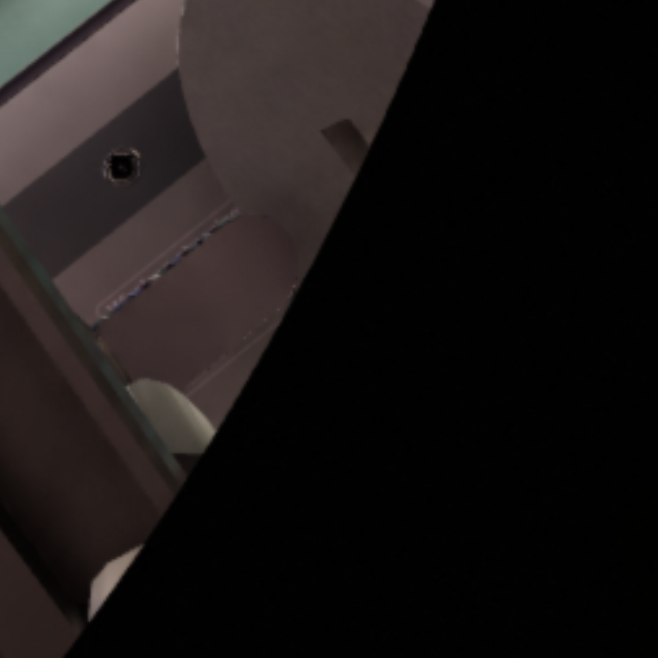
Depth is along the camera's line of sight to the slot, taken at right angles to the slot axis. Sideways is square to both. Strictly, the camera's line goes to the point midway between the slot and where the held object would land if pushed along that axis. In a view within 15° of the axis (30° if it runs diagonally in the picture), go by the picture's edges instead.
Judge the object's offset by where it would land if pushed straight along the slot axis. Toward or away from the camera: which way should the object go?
Toward the camera

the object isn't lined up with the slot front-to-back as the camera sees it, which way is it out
back, away from the camera

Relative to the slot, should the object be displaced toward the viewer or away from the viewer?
Toward the viewer

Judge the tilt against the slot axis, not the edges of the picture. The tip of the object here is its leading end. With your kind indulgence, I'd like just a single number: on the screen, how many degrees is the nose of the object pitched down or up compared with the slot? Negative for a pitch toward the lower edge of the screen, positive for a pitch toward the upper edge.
-3.9°

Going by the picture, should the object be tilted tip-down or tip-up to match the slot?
tip-up

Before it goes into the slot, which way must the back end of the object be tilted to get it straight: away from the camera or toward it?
The back end must be tilted 5.2° toward the camera.

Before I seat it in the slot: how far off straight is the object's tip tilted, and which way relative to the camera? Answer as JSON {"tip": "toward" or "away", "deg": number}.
{"tip": "toward", "deg": 5.2}

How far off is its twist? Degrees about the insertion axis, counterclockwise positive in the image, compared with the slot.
-8.0

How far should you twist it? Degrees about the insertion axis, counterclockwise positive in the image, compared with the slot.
+8.0
